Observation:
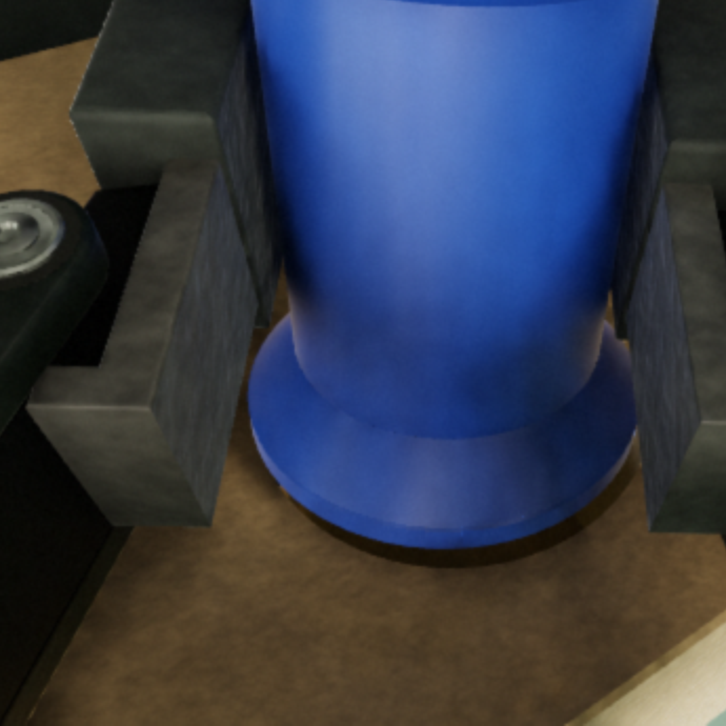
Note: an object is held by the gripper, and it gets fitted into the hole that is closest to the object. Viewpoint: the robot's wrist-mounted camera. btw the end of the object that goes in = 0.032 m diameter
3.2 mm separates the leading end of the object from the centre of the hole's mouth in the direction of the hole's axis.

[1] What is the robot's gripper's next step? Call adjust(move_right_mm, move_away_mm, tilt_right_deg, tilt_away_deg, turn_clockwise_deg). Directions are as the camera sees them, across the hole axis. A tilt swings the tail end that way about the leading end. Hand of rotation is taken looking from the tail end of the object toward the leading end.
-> adjust(0.8, 3.4, -1, -9, 0)
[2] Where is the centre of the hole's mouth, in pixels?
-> (457, 384)
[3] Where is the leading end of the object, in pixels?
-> (447, 392)
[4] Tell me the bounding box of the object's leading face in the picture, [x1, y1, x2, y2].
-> [251, 279, 635, 551]
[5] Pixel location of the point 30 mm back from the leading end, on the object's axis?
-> (455, 49)
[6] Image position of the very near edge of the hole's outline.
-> (459, 568)
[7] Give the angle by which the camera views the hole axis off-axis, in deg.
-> 37°
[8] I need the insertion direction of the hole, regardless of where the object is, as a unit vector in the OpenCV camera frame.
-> [-0.06, 0.66, 0.75]
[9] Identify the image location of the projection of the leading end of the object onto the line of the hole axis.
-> (457, 361)
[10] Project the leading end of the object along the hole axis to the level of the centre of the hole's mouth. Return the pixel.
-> (448, 415)
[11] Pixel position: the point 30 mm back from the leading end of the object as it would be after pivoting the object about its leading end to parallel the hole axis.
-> (444, 86)
